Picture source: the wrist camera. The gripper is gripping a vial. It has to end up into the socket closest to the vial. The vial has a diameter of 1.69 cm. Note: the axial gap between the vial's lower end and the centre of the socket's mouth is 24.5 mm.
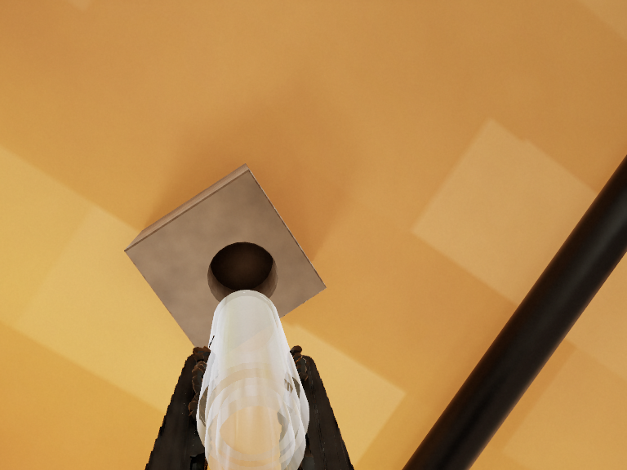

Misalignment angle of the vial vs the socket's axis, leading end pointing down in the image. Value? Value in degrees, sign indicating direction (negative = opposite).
5
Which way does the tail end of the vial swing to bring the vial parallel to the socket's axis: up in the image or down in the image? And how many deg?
5° down
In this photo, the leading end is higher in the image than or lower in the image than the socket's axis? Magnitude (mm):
6.3 mm lower
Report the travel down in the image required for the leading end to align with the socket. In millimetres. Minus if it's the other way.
-6.3
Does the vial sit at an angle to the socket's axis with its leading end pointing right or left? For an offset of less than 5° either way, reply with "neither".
neither
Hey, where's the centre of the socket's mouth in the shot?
[243, 276]
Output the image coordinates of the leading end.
[245, 321]
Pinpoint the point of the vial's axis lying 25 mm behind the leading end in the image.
[247, 345]
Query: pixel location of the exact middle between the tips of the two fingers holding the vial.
[249, 363]
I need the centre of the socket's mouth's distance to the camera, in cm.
18.5 cm
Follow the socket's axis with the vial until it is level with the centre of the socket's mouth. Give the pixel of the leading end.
[243, 296]
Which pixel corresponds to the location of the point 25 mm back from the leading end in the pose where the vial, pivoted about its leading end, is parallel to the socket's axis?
[248, 355]
